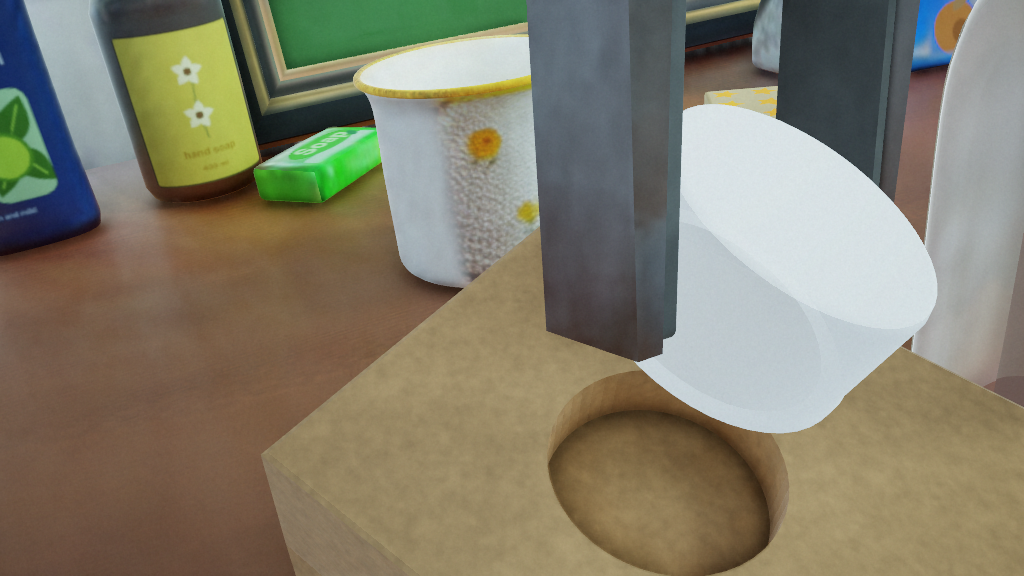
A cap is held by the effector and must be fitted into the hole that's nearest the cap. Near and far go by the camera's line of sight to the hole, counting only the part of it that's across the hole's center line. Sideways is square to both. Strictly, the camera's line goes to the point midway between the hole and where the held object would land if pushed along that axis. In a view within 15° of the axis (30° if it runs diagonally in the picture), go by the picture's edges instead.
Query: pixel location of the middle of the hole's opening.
[667, 462]
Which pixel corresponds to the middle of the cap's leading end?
[715, 307]
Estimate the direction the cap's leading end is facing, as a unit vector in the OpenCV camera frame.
[-0.38, 0.65, 0.66]
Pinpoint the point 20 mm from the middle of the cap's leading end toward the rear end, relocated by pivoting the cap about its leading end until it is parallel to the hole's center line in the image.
[751, 192]
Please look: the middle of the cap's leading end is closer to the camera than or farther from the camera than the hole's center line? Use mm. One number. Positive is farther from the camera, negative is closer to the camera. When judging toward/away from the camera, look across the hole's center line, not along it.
0
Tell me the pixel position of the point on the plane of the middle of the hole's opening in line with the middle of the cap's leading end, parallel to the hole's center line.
[666, 463]
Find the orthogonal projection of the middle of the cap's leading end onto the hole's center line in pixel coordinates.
[715, 306]
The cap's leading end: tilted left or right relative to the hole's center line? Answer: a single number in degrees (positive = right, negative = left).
-19
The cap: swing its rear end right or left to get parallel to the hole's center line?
Left
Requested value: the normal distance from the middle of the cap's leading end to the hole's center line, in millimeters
0 mm
